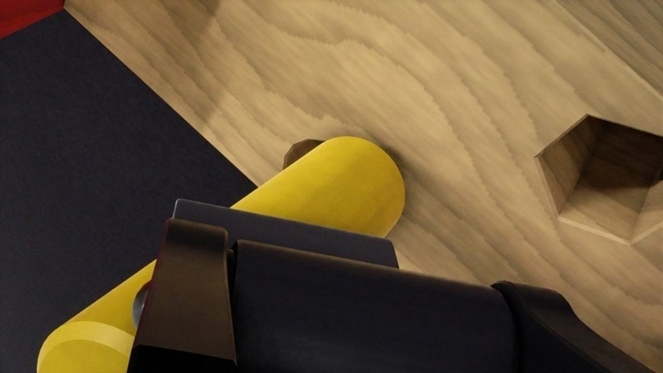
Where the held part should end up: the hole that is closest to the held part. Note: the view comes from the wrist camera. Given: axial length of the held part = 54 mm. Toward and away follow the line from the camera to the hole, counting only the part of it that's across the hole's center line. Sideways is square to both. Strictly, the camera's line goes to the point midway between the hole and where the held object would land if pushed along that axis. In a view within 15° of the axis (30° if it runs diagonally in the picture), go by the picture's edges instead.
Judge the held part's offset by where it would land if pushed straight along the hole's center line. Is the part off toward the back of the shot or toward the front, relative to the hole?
Toward the front
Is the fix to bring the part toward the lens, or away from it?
Away from the lens, 8 mm.
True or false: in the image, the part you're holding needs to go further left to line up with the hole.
True
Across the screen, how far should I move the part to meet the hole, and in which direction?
3 mm to the left
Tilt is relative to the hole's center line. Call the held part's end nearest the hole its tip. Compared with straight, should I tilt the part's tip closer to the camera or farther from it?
Closer to the camera.
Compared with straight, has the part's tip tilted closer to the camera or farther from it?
Farther from the camera.
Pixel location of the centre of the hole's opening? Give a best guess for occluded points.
(328, 186)
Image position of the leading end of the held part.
(354, 187)
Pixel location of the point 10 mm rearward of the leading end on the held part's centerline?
(327, 212)
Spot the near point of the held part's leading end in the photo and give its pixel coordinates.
(389, 151)
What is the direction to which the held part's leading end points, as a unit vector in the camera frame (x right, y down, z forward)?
[0.38, -0.33, 0.86]
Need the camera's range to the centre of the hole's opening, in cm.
11.1 cm
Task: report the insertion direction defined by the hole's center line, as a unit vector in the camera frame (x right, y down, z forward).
[0.51, -0.53, 0.68]
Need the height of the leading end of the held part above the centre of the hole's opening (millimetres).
4 mm
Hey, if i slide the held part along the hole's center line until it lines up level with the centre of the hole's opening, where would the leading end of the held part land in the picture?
(368, 172)
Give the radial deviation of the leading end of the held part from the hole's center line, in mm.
9 mm
